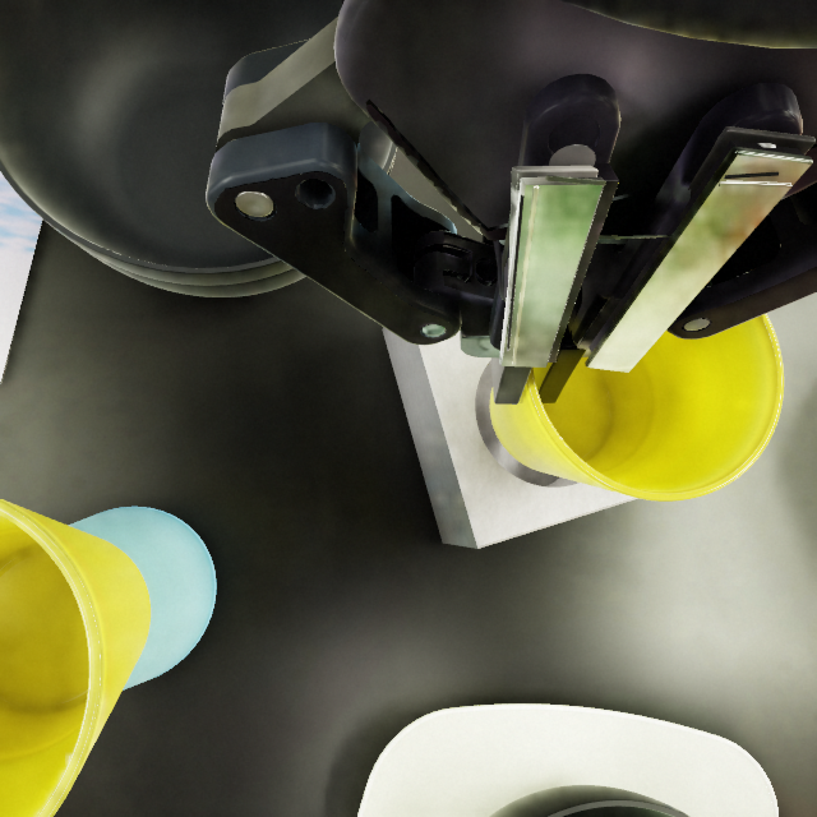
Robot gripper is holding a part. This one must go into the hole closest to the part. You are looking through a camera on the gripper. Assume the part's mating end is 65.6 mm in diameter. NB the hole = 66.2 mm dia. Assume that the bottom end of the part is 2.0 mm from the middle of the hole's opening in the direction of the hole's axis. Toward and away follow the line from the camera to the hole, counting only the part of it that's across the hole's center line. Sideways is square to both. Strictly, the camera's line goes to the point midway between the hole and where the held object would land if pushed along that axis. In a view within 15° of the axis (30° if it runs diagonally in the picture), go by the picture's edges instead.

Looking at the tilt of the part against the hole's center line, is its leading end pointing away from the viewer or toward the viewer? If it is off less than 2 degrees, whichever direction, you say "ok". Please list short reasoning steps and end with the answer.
If it were straight, the part would be seen about 26° from end-on
It's seen about 23° from end-on
Its back end leans 26 - 23 = 3° toward the viewer, so its leading end points away from the viewer
Final answer: away
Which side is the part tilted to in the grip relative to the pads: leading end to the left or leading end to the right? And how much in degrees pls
left, 8 degrees
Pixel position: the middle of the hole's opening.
(549, 409)
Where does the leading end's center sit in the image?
(551, 409)
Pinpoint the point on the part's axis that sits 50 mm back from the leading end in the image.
(605, 384)
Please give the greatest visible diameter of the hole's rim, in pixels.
155 px
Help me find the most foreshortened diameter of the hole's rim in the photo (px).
141 px
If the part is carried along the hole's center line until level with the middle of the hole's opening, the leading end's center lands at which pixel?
(549, 410)
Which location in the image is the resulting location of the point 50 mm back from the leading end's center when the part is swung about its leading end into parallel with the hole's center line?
(612, 381)
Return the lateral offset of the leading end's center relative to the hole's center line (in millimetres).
0.2 mm
